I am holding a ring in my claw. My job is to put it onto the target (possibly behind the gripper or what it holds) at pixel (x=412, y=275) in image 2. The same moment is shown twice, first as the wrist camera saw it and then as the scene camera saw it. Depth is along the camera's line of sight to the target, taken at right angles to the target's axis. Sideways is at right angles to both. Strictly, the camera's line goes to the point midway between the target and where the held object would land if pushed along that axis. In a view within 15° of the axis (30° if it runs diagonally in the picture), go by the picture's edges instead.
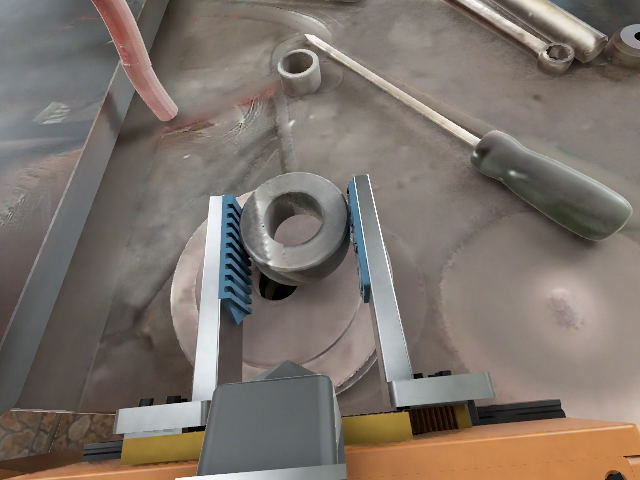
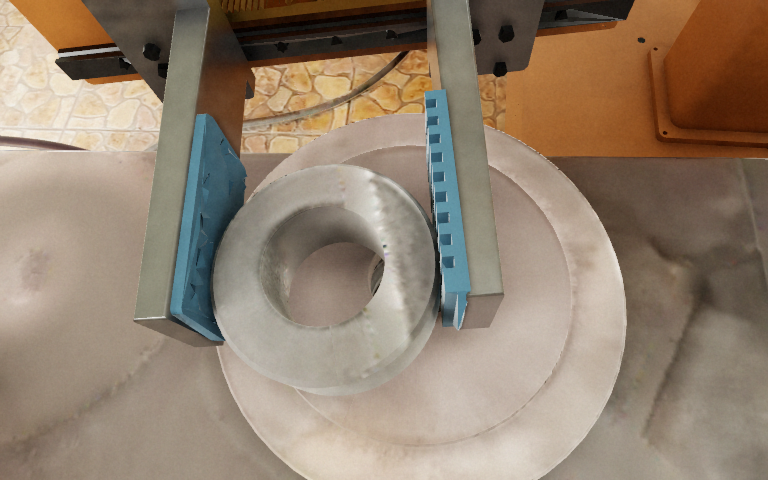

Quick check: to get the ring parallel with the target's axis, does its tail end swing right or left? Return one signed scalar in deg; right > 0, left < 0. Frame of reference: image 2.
1.2

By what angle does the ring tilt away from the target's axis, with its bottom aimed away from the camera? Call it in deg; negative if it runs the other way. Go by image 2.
-0.1

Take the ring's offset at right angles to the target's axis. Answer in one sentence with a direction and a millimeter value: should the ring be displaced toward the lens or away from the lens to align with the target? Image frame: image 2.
It should be displaced 5.3 mm away from the lens.

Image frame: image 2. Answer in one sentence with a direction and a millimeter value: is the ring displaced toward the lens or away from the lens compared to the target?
It is displaced 5.3 mm toward the lens.

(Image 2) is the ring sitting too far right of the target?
no

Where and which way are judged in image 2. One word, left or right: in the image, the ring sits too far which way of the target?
left

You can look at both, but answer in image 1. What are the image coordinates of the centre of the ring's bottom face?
x=300, y=238

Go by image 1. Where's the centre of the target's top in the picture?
x=276, y=277

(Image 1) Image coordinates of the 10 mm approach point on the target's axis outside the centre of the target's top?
x=270, y=269

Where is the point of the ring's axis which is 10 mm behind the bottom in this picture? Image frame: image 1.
x=296, y=227

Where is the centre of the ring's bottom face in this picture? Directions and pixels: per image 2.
x=341, y=291

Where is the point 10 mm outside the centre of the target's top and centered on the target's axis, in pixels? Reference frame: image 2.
x=410, y=261

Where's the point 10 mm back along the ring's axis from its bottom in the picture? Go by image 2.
x=331, y=277

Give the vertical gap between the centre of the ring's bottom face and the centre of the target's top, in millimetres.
19.0

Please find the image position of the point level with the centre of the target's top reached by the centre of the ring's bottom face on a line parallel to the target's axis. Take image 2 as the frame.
x=353, y=313

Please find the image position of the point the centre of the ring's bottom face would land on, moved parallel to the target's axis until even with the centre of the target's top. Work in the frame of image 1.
x=307, y=255

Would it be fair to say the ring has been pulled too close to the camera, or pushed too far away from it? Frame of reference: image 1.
pushed

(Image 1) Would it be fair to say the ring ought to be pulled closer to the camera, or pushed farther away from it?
pulled
